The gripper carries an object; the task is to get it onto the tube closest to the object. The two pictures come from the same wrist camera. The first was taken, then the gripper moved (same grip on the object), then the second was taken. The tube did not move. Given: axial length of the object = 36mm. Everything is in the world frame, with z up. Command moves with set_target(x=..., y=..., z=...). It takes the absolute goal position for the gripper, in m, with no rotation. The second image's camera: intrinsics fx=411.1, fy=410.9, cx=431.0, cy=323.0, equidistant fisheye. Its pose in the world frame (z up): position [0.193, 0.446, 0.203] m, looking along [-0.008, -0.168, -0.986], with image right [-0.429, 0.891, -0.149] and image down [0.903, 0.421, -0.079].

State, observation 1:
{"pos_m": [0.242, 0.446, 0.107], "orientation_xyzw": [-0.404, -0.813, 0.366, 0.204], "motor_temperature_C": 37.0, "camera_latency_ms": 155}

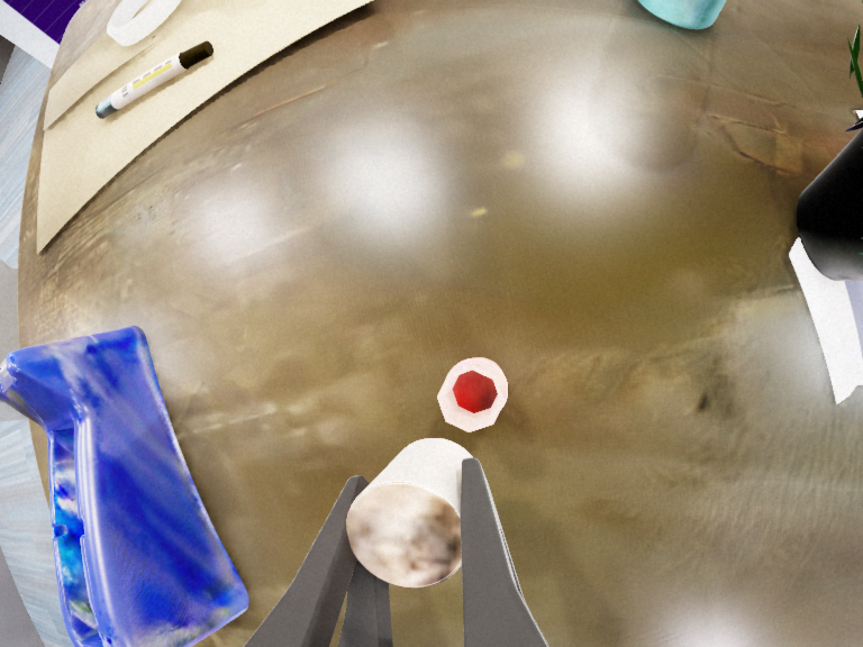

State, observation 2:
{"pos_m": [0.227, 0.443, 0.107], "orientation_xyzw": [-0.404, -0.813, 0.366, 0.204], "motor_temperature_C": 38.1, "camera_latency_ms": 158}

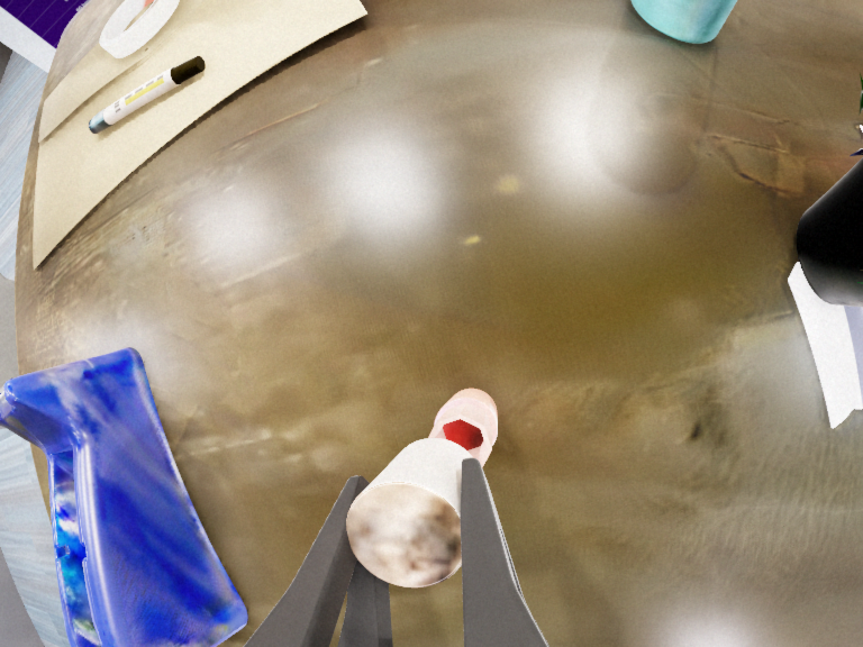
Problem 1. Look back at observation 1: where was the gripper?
[0.242, 0.446, 0.107]

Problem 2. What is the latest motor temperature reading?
38.1 C

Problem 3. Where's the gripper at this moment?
[0.227, 0.443, 0.107]
